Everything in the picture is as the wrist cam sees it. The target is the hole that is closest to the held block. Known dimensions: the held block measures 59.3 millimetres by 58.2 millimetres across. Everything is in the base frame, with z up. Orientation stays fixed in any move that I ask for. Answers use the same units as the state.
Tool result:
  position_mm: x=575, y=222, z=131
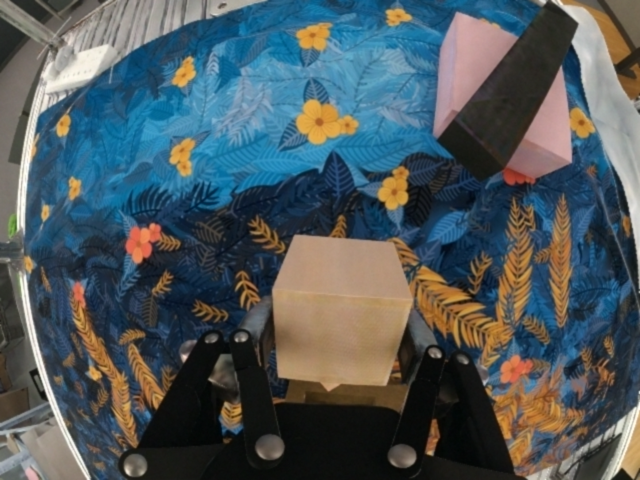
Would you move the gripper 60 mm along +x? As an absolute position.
x=635, y=222, z=131
